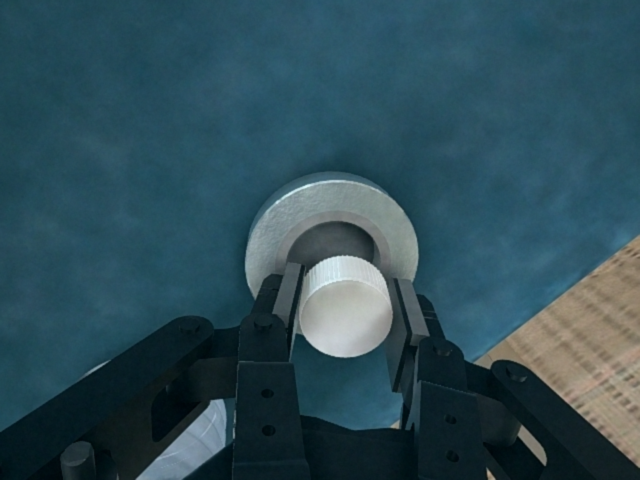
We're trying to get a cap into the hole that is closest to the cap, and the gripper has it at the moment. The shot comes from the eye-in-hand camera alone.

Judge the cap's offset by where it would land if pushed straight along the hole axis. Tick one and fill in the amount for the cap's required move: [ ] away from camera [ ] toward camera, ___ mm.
Toward camera, 10 mm

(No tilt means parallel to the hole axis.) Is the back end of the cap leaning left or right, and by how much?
Left, 6°
